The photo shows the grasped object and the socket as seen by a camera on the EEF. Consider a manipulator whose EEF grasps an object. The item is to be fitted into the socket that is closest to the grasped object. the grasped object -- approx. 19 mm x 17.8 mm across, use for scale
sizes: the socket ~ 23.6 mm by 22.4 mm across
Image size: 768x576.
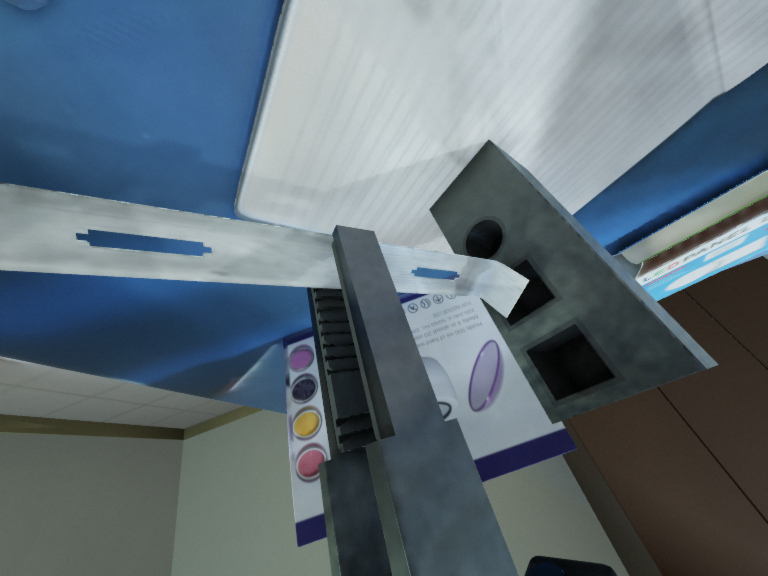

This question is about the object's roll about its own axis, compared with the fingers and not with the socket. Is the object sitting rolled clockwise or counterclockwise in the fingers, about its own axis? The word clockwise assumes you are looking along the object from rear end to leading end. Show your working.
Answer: Across its leading end, its midline runs from [492, 306] to [513, 270]
Square in the fingers, that would run from [487, 299] to [519, 276]
So it's rolled about 26° counterclockwise
Answer: counterclockwise
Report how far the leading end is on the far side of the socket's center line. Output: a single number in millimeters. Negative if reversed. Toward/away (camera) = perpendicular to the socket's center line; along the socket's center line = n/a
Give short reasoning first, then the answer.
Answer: Leading end at [502, 288], socket at [518, 292]
Gap along the axis ≈ 12.8 mm
Pushed straight in, it lands at [517, 292]
Its miss has a component of 1.5 px farther from the camera
Scale that way ≈ 2.04 px/mm
Offset = 1.5 / 2.04 = 0.7 mm
Answer: 0.7
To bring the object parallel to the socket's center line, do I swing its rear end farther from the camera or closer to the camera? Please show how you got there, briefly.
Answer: Leading end at [502, 288]
50 mm back along its center line: [413, 281]
If it were straight, that would be at [424, 269]
The difference has a component of 9.1 px farther from the camera
At about 1.98 px/mm, that's 9.1 / 1.98 = 4.6 mm
Its rear end leans asin(4.6 / 50) = 5° that way, so its leading end points closer to the camera
Answer: closer
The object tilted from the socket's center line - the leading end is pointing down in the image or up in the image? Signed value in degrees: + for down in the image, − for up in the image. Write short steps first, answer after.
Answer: Leading end at [502, 288]
50 mm back along its center line: [413, 281]
If it were straight, that would be at [424, 269]
The difference has a component of 14.6 px down in the image
At about 2.86 px/mm, that's 14.6 / 2.86 = 5.1 mm
Its rear end leans asin(5.1 / 50) = 6° that way, so its leading end points up in the image
Answer: -6
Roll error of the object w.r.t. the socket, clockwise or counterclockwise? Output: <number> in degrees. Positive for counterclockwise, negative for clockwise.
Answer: 21
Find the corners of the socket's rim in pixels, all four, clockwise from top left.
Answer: [488, 288], [526, 258], [555, 297], [510, 326]
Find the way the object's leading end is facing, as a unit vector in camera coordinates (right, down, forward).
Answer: [0.86, 0.05, 0.52]
